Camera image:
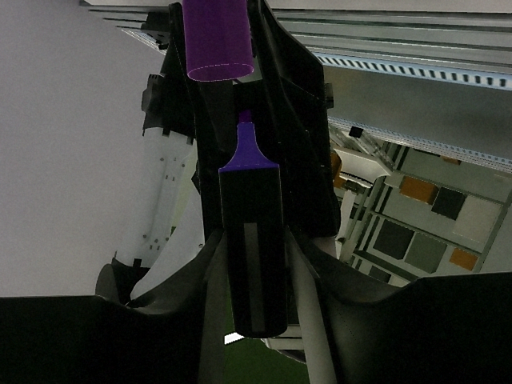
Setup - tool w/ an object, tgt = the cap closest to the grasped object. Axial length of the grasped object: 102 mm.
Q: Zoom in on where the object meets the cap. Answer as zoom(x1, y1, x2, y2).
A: zoom(150, 20, 310, 180)
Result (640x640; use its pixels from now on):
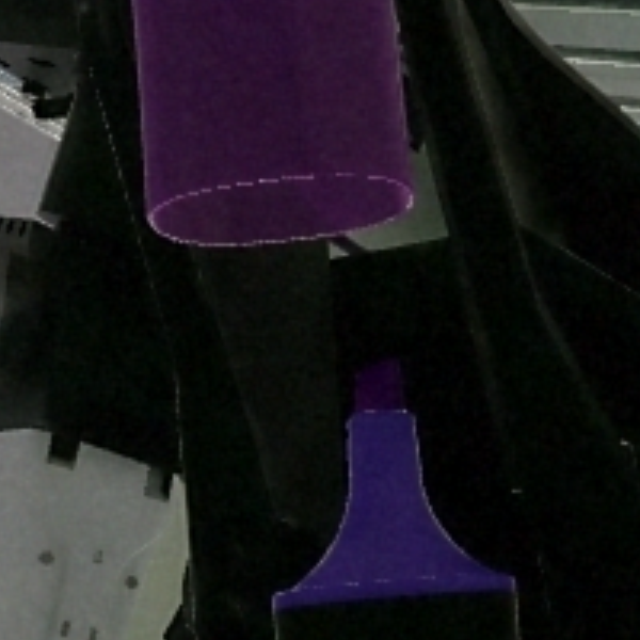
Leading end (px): (377, 359)
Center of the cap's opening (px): (282, 211)
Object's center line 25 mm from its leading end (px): (393, 578)
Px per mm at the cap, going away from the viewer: 3.9
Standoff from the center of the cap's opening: 11.0 mm
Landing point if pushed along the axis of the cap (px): (369, 263)
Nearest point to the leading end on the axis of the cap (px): (291, 319)
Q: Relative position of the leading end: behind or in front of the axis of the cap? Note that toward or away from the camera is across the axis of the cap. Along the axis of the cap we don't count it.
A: Behind
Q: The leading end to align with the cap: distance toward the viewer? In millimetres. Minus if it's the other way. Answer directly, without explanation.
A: 16.8
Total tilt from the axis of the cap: 1 degree
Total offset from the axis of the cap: 18.9 mm
